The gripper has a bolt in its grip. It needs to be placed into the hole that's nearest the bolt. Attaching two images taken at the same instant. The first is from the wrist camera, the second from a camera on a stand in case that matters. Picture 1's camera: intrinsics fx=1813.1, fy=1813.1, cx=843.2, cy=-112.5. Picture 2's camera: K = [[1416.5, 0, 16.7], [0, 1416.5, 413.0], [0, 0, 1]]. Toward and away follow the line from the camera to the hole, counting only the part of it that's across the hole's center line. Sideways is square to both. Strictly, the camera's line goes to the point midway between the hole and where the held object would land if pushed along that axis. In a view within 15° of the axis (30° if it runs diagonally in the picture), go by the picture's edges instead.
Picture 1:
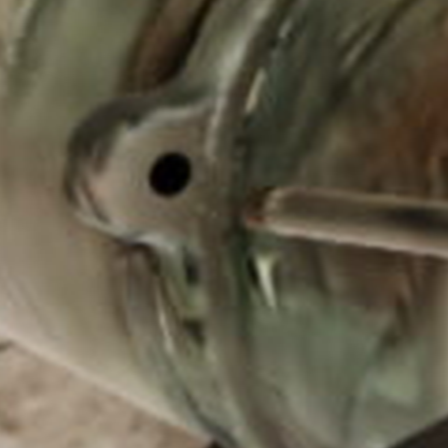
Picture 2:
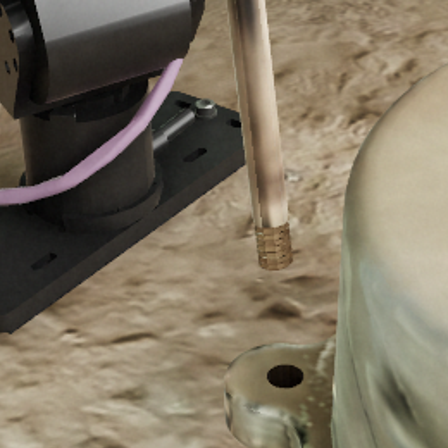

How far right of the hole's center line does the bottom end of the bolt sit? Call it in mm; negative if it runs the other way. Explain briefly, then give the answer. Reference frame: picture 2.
Leading end at (276, 264), hole at (285, 376)
Gap along the axis ≈ 21.9 mm
Pushed straight in, it lands at (275, 373)
Its miss has a component of 9.8 px left
Scale that way ≈ 6.24 px/mm
Offset = 9.8 / 6.24 = 1.6 mm
Answer: -1.6

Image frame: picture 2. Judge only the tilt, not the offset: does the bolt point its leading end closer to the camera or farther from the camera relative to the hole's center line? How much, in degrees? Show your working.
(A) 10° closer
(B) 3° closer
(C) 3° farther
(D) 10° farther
If it were straight, the bolt would be seen about 54° from end-on
It's seen about 64° from end-on
Its tail end leans 64 - 54 = 10° farther from the camera, so its leading end points closer to the camera
Answer: A

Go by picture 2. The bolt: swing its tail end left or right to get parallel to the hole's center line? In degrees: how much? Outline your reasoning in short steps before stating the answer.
Leading end at (276, 264)
30 mm back along its center line: (253, 75)
If it were straight, that would be at (277, 89)
The difference has a component of 24.0 px left
At about 7.22 px/mm, that's 24.0 / 7.22 = 3.3 mm
Its tail end leans asin(3.3 / 30) = 6° that way, so its leading end points right
Answer: right, 6°
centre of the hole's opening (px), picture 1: (170, 174)
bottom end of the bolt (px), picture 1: (256, 206)
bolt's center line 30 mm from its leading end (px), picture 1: (381, 221)
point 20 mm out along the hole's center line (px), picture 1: (258, 206)
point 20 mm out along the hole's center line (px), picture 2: (286, 277)
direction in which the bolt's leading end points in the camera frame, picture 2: [0.20, 0.84, 0.50]
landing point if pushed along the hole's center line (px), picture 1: (158, 170)
